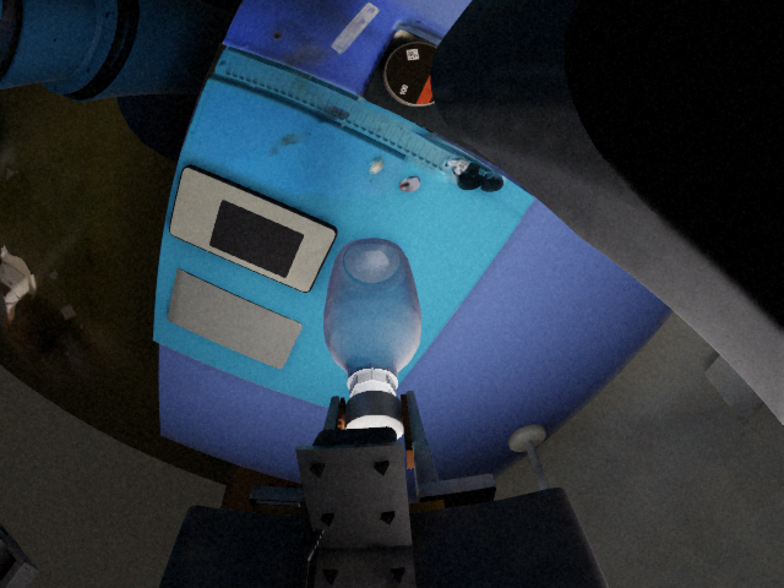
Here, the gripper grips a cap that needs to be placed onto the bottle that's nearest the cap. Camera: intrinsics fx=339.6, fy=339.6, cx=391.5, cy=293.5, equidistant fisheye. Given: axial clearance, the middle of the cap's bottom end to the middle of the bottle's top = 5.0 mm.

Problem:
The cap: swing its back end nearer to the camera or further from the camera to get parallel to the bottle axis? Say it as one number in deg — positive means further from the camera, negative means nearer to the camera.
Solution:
-2

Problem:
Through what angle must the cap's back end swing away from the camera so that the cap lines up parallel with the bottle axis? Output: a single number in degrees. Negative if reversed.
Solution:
-2

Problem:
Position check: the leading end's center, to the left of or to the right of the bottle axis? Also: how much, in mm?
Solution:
Right, 0.5 mm

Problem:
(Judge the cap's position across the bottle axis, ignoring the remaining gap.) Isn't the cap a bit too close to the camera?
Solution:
No

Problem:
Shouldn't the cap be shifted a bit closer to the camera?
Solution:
Yes

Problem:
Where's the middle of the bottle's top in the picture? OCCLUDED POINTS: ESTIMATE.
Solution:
(372, 395)

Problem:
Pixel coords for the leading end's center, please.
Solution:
(373, 406)

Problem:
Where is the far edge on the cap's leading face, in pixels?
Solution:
(374, 422)

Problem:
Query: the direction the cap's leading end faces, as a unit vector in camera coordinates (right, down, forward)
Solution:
[-0.05, -0.56, 0.82]

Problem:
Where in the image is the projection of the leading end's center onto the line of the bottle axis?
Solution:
(372, 402)

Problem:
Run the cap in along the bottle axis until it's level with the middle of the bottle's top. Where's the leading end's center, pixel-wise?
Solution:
(373, 399)
